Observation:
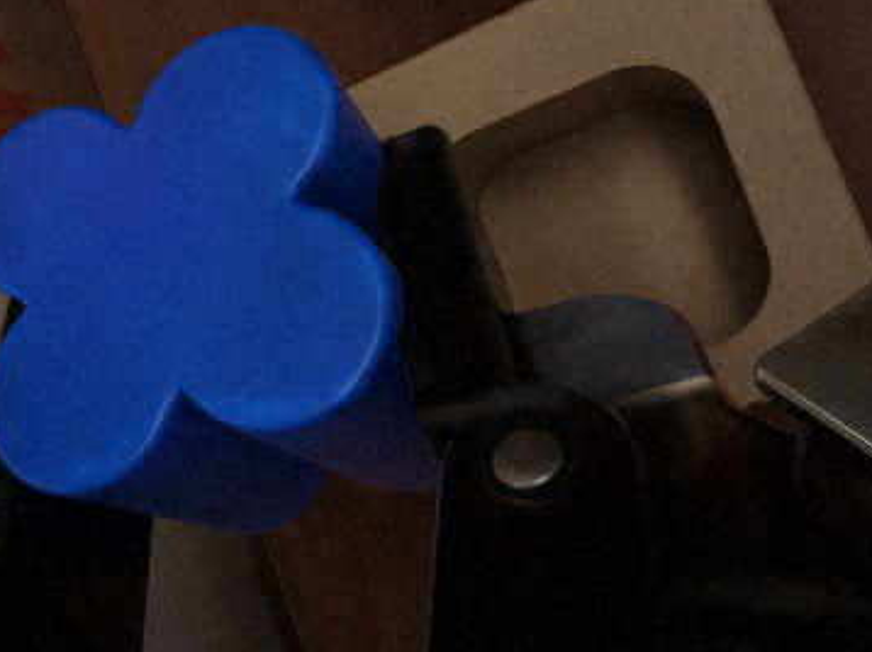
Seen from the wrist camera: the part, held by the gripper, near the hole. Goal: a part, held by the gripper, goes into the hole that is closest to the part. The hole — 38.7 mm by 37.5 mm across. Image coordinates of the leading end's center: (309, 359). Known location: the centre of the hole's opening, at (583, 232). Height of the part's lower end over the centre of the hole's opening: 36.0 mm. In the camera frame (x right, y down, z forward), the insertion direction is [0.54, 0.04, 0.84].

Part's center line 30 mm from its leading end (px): (201, 286)
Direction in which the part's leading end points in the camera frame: [0.43, 0.28, 0.86]
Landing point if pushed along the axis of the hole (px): (421, 354)
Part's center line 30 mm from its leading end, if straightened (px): (162, 364)
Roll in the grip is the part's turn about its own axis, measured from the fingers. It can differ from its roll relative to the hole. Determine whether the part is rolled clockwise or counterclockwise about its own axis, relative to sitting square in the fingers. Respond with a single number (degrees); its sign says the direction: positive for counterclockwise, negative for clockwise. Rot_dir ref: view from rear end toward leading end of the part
0
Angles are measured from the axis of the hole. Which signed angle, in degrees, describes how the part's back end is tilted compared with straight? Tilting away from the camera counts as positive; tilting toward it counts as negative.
-5°
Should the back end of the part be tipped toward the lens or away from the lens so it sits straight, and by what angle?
Away from the lens, 5°
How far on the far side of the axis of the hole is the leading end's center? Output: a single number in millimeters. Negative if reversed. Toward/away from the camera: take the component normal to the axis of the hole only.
20
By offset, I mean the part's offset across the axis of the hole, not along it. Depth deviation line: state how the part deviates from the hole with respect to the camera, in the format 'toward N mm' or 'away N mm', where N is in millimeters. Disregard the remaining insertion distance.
away 20 mm
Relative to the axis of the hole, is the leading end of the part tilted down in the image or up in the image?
Down
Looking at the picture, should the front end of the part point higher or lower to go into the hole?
higher
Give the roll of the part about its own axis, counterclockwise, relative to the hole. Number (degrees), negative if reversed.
1
